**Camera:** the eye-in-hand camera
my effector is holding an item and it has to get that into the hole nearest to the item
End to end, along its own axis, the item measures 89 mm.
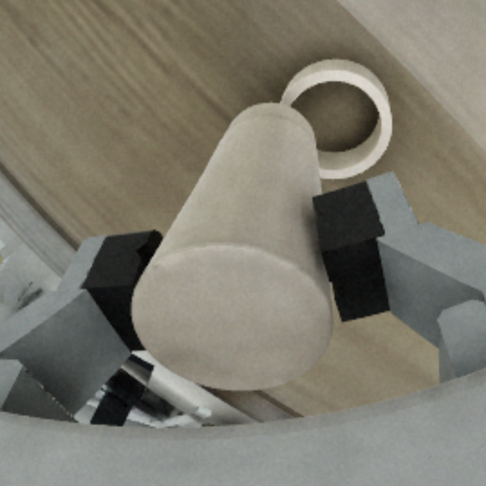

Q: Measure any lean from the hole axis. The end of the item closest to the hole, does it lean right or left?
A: It leans left.
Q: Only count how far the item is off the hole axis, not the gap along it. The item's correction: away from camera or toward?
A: Toward the camera.
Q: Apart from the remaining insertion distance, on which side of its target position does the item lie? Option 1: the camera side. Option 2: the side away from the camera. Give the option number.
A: 2
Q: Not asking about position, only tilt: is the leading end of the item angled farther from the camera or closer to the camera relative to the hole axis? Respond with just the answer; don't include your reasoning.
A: farther
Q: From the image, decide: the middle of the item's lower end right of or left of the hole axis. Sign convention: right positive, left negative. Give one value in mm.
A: -18.7
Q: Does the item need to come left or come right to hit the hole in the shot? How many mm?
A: Right, 18.7 mm
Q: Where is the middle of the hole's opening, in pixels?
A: (333, 127)
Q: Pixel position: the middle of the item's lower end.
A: (269, 147)
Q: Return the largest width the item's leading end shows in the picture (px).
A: 91 px
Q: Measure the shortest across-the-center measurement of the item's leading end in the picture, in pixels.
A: 87 px
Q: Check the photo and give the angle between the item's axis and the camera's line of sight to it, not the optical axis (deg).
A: 18°
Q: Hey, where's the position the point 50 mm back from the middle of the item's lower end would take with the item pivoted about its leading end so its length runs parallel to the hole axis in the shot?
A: (229, 239)
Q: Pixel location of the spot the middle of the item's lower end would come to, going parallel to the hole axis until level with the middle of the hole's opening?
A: (276, 130)
